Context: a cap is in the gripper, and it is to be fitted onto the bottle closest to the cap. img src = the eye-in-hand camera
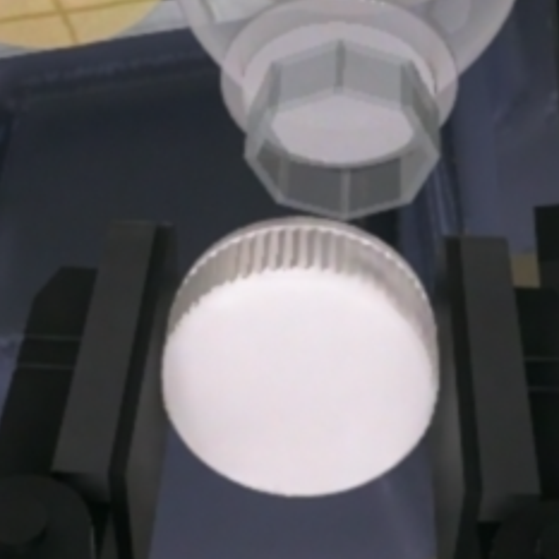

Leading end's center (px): [302, 330]
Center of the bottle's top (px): [342, 156]
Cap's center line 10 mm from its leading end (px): [298, 381]
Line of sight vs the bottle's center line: 46.5 deg
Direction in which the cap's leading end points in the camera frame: [0.06, -0.51, 0.86]
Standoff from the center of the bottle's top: 28.7 mm
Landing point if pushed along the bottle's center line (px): [313, 144]

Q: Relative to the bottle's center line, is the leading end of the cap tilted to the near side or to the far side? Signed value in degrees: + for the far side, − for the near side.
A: 21.0

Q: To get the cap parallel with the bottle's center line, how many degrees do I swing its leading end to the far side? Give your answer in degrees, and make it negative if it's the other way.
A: -21.0

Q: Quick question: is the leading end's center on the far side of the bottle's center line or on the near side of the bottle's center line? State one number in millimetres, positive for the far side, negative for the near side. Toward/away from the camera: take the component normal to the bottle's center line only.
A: -1.8

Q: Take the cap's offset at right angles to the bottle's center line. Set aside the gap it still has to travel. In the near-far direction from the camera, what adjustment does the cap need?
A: Move it farther from the camera.
